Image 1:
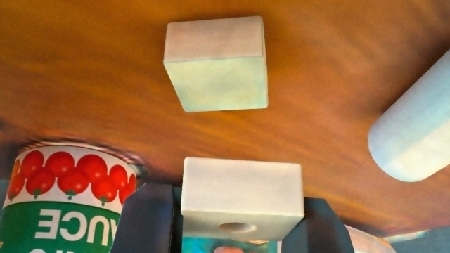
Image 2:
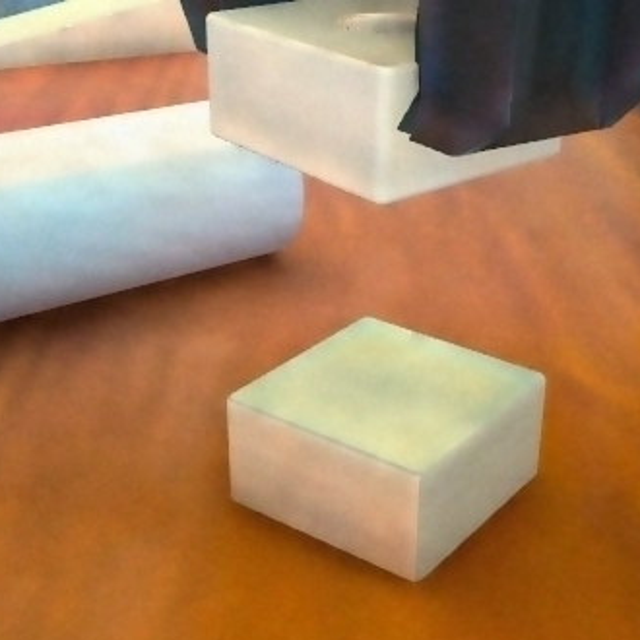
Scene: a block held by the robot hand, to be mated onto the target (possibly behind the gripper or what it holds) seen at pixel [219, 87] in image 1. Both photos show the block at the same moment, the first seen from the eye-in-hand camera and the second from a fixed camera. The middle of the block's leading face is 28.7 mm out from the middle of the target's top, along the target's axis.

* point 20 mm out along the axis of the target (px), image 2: (394, 235)
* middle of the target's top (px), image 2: (390, 384)
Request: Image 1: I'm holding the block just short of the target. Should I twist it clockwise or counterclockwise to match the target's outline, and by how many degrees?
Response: Counterclockwise, 12 degrees.
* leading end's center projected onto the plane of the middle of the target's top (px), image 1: (238, 95)
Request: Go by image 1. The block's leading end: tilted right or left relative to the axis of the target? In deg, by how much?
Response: right, 1°
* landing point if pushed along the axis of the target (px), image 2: (379, 357)
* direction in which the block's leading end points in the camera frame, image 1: [0.03, -0.89, 0.46]
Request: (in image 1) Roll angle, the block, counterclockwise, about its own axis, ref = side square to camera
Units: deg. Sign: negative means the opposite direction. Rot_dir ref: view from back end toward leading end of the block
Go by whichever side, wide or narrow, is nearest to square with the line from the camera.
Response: -6
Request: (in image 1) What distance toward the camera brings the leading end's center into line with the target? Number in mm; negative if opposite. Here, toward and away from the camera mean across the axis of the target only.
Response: 4.3
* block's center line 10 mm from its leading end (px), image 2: (386, 61)
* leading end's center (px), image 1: (237, 178)
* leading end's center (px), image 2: (384, 145)
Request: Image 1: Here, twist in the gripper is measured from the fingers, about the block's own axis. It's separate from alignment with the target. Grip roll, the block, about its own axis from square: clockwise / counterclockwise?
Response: counterclockwise
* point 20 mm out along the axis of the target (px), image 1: (218, 145)
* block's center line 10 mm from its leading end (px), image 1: (237, 211)
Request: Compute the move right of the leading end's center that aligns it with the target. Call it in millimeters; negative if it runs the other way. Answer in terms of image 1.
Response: -6.0
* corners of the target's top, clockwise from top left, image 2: (220, 395), (365, 312), (551, 373), (422, 476)
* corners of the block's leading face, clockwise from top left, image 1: (184, 155), (302, 162), (280, 197), (184, 191)
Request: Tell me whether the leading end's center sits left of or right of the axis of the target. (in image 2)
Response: left
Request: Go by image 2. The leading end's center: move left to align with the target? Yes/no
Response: no
